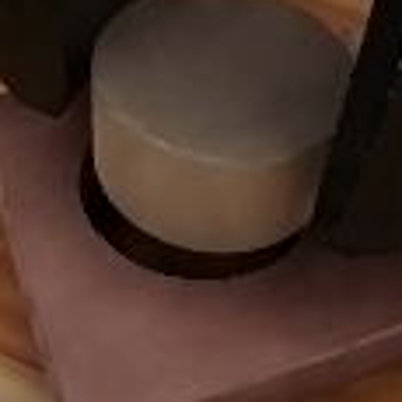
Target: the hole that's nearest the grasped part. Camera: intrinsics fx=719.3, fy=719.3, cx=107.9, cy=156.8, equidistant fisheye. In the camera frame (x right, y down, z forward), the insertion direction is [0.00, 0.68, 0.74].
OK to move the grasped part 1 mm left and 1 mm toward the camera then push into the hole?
Yes. It's already straight, so go ahead.
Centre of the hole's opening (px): (197, 179)
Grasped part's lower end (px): (213, 156)
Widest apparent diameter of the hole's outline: 236 px
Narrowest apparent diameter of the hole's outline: 179 px
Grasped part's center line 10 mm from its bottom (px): (223, 91)
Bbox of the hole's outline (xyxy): [78, 98, 313, 279]
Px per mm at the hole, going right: 8.6
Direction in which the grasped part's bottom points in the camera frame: [0.00, 0.66, 0.75]
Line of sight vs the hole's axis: 41°
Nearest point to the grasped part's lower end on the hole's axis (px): (200, 159)
